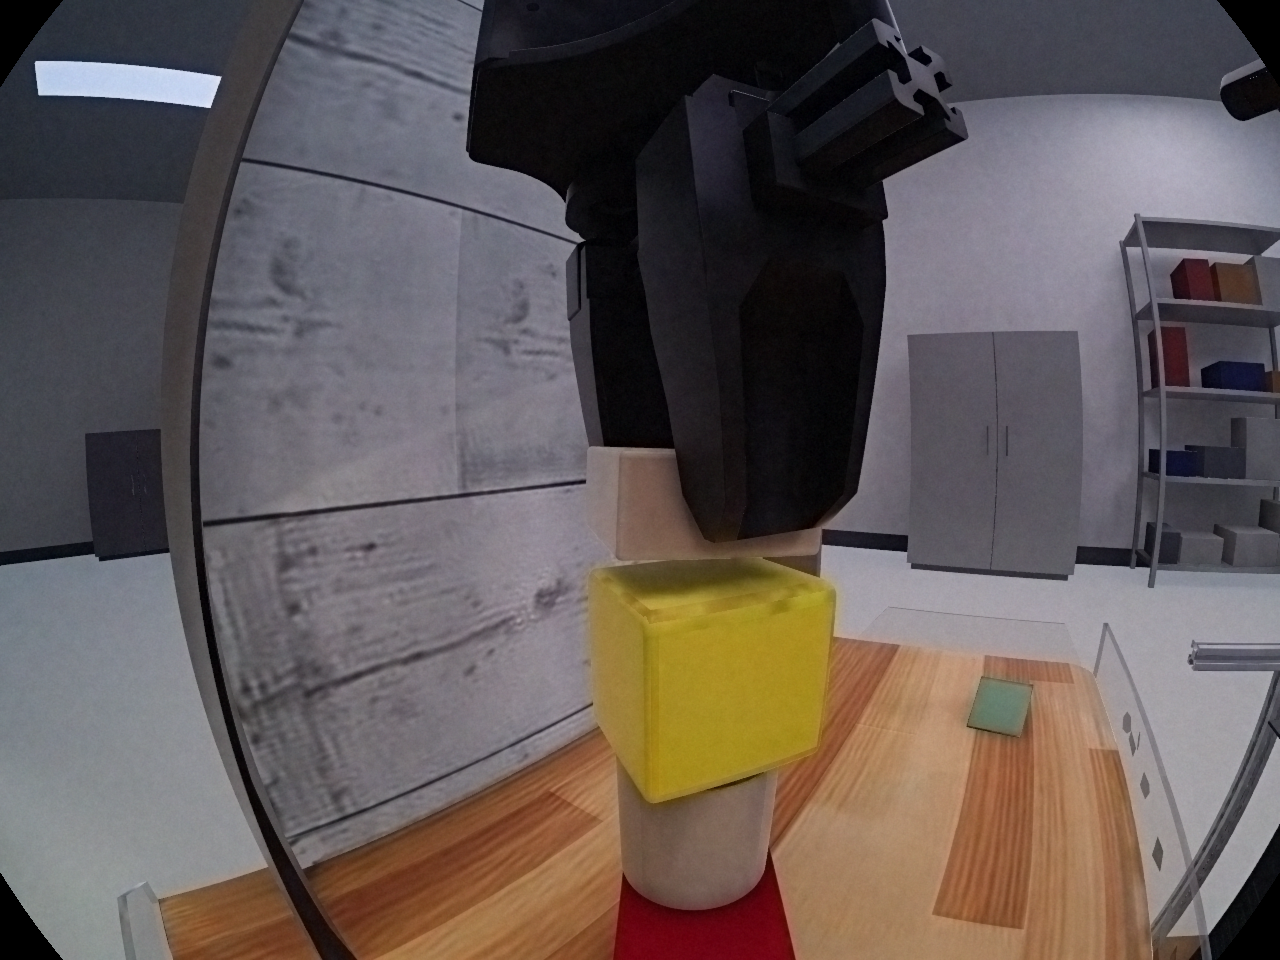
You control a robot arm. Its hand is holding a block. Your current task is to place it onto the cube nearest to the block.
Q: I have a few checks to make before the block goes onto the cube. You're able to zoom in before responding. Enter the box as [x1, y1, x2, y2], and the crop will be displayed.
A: [410, 330, 890, 810]
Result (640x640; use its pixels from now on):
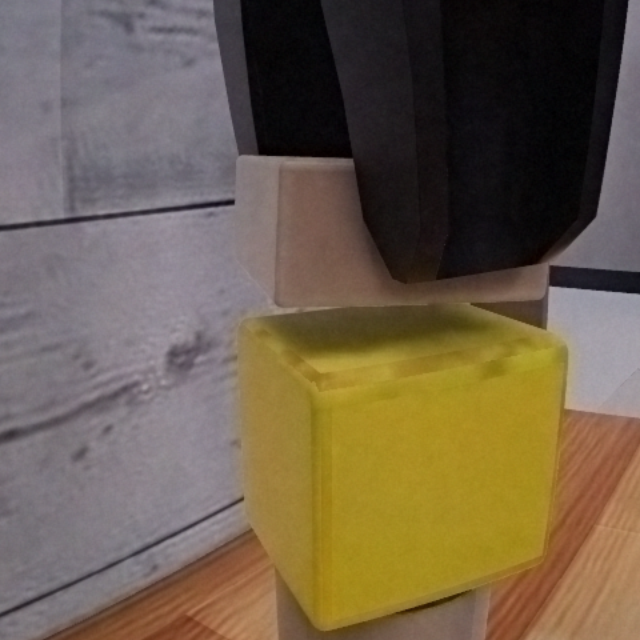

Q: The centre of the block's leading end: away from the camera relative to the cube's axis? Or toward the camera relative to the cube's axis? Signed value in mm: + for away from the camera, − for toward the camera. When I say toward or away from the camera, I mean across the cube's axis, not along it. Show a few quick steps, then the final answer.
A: Bottom at [373, 280], cube at [394, 324]
Gap along the axis ≈ 4.4 mm
Pushed straight on, it lands at [373, 316]
Its miss has a component of 8.9 px away from the camera
Scale that way ≈ 2.16 px/mm
Offset = 8.9 / 2.16 = 4.1 mm
=> 4.1

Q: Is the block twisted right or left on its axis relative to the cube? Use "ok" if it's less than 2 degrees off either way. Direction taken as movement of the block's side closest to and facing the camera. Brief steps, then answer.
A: Across its bottom, its midline runs from [250, 281] to [483, 278]
Matched to the cube, that would run from [252, 283] to [477, 276]
So it's rolled about 6° left
=> left

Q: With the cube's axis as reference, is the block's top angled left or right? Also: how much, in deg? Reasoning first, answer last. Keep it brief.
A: Bottom at [373, 280]
10 mm back along its center line: [377, 195]
If it were straight, that would be at [373, 195]
The difference has a component of 4.6 px right
At about 8.57 px/mm, that's 4.6 / 8.57 = 0.5 mm
Its top leans asin(0.5 / 10) = 3° that way, so its bottom points left
=> right, 3 degrees

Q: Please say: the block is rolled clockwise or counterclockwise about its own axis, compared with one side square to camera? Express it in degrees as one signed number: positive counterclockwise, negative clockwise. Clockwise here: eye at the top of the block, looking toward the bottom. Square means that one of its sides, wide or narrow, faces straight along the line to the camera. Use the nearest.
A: 20

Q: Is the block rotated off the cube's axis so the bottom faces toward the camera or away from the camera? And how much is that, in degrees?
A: toward, 1 degree

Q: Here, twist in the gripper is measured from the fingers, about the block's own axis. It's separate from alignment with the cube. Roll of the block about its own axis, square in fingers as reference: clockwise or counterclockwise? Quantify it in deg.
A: clockwise, 6 degrees
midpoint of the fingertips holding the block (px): [390, 242]
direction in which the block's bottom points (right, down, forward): [-0.04, 1.00, 0.06]
